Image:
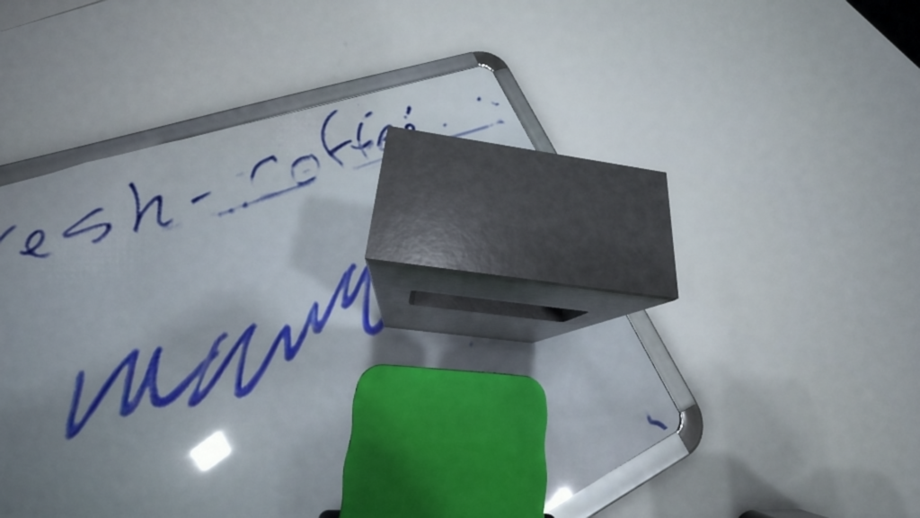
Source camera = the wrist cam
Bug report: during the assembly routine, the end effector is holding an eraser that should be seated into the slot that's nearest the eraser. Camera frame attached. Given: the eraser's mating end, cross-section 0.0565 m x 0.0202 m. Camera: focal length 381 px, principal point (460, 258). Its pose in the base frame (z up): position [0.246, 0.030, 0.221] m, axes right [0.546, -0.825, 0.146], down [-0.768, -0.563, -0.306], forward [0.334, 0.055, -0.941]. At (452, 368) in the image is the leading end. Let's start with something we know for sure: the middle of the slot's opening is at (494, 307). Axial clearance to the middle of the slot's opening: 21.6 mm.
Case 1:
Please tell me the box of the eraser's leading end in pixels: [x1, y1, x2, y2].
[370, 361, 538, 374]

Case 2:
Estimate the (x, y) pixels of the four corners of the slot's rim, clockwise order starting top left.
(410, 290), (591, 311), (563, 322), (408, 304)

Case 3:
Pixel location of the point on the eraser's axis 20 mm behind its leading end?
(447, 438)

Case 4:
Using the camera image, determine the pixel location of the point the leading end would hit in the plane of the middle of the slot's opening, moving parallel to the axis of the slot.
(458, 301)

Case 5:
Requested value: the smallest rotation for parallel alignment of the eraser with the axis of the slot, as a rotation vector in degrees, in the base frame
[0, 0, -1]

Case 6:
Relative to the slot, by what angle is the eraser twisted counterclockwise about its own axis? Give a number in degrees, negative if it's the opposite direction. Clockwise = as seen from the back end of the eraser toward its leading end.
0

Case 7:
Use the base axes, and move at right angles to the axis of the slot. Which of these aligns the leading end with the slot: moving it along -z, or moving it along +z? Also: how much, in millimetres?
3.1 mm -z

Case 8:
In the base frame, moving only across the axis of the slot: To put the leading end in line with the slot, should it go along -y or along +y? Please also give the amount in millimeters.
11.6 mm -y

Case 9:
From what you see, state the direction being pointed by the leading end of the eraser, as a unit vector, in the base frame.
[0.87, 0.50, 0.01]

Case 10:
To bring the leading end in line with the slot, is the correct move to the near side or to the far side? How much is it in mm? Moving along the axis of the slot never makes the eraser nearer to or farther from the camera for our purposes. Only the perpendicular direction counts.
5.4 mm to the far side

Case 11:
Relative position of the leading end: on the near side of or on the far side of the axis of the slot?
near side

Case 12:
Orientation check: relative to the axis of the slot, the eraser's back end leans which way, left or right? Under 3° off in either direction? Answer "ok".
ok

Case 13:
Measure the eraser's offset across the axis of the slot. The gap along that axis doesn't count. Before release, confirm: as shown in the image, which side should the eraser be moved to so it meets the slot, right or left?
Right

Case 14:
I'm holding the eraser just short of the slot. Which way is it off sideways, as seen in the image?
Left.

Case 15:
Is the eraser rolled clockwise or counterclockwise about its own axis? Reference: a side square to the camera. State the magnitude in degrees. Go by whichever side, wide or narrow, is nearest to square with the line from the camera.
7° clockwise
